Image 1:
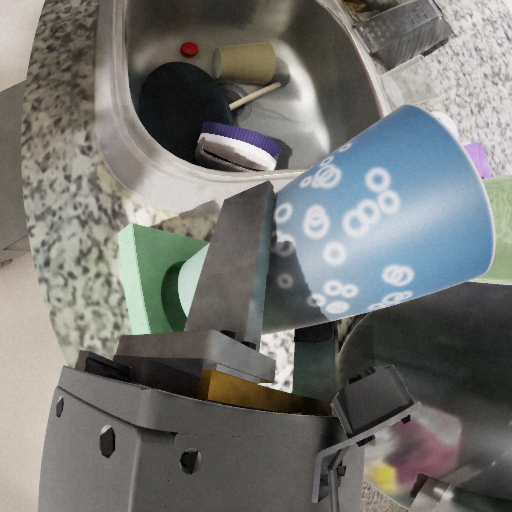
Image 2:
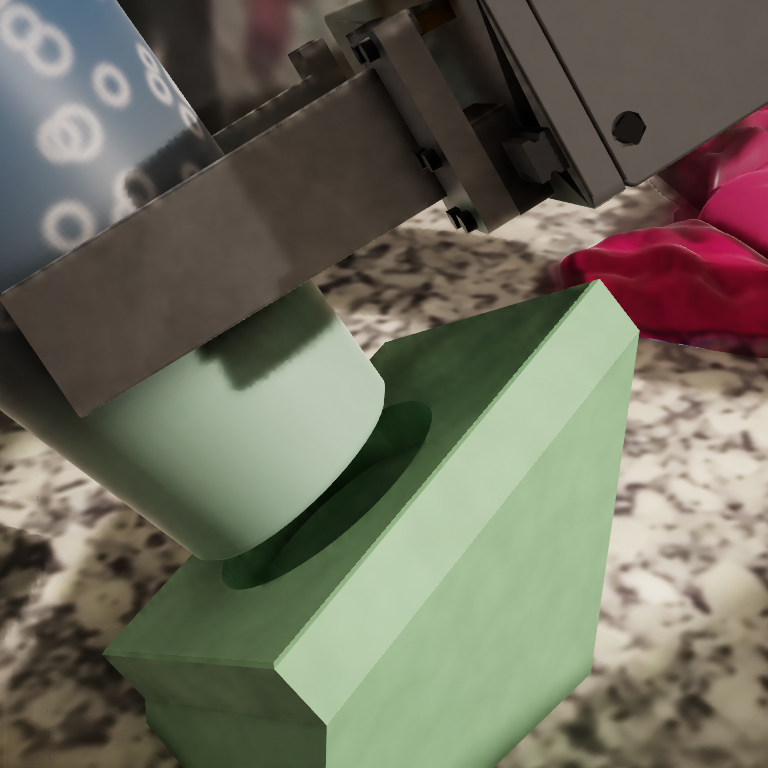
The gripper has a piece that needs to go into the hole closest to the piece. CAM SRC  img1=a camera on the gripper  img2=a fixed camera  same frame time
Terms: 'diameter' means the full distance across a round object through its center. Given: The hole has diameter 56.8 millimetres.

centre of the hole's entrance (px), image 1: (196, 304)
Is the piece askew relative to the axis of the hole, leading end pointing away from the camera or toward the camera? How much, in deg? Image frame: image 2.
away, 0.4°
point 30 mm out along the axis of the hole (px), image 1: (235, 289)
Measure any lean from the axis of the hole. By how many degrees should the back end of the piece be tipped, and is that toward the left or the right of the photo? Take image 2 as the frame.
2.6°, toward the right.
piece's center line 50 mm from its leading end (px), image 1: (279, 267)
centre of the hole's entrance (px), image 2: (325, 491)
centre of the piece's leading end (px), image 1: (208, 299)
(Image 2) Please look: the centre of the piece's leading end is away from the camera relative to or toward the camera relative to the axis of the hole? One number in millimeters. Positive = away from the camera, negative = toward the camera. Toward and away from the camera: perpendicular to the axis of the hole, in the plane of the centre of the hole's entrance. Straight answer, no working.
+2.8
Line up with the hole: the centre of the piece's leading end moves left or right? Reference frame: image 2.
right
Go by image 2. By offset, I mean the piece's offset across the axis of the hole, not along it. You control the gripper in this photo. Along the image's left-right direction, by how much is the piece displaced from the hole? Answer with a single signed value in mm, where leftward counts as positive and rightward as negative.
+2.0 mm
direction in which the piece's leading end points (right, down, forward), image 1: [-0.83, 0.41, 0.38]
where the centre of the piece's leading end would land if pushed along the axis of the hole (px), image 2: (315, 495)
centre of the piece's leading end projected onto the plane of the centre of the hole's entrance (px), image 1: (200, 302)
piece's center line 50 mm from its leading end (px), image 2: (128, 300)
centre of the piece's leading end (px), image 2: (294, 471)
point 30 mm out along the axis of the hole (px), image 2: (233, 386)
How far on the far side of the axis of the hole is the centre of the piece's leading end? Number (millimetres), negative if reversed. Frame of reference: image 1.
+3.5
